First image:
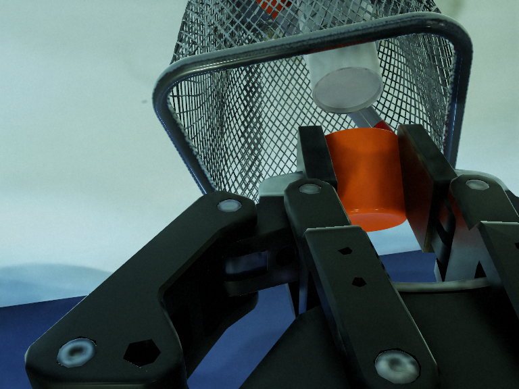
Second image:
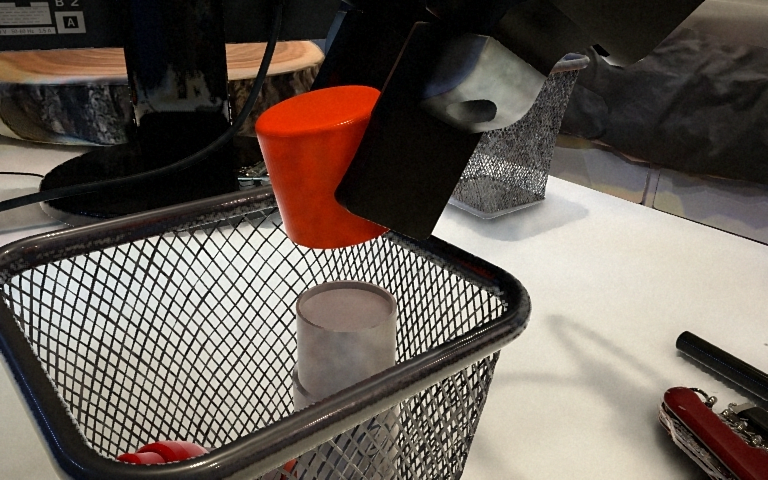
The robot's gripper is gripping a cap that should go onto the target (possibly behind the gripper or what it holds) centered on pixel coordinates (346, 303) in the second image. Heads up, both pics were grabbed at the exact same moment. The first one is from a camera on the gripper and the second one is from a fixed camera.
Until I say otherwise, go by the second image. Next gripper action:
Tilt the cap's back end 13° to the right and 5° further from the camera, pivoting on its leading end. Then guide it straight on.
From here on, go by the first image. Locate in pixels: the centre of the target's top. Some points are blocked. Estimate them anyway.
(347, 91)
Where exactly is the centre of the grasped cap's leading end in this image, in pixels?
(355, 145)
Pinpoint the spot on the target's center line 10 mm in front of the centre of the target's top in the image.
(351, 115)
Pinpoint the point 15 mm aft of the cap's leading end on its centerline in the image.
(359, 190)
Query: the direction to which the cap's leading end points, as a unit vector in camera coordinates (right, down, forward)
[-0.03, -0.95, 0.30]
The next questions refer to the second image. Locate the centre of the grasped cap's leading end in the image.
(346, 216)
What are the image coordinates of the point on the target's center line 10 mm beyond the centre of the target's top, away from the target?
(346, 265)
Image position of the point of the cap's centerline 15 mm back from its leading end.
(330, 154)
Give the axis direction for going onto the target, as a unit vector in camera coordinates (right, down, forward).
[-0.03, 0.91, 0.42]
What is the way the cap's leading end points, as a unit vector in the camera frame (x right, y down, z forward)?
[0.19, 0.85, 0.50]
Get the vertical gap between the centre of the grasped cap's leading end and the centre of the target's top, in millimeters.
21.9
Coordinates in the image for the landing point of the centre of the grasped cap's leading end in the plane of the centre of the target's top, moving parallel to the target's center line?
(346, 302)
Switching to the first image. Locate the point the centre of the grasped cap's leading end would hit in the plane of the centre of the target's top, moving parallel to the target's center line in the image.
(346, 91)
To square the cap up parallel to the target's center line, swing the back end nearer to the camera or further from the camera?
Nearer
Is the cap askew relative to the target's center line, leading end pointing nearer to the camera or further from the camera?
Nearer
